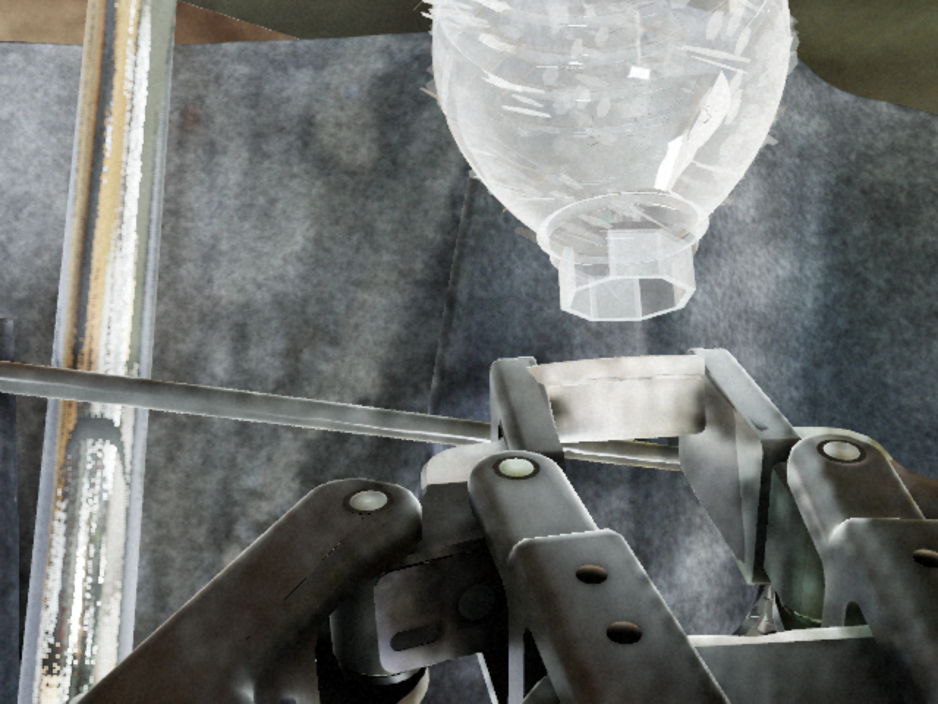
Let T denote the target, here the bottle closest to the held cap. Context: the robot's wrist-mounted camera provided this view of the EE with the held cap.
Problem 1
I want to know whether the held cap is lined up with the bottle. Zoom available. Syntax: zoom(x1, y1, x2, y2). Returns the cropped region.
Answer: zoom(430, 180, 790, 540)
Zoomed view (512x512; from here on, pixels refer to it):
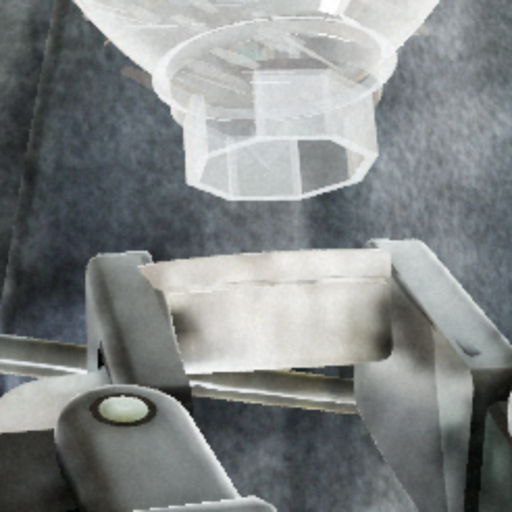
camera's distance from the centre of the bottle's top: 17.8 cm
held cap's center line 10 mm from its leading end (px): (266, 350)
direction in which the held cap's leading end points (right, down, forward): [-0.06, -1.00, 0.08]
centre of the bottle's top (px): (280, 169)
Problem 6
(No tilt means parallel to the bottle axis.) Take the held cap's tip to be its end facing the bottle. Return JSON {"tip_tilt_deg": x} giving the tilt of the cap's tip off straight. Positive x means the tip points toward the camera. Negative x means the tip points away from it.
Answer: {"tip_tilt_deg": 13.7}
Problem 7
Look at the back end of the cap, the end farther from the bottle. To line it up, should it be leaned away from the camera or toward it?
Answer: Toward it
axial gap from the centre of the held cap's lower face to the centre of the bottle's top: 13.7 mm
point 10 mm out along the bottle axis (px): (287, 249)
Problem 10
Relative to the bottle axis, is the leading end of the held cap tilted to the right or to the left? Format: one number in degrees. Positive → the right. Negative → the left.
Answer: 0.5
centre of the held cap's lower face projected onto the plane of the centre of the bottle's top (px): (251, 146)
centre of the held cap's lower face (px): (260, 260)
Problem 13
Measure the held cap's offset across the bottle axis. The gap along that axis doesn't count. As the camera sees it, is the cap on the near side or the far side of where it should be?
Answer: the near side
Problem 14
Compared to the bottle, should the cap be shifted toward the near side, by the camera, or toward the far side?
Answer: Toward the far side, 8.4 mm.
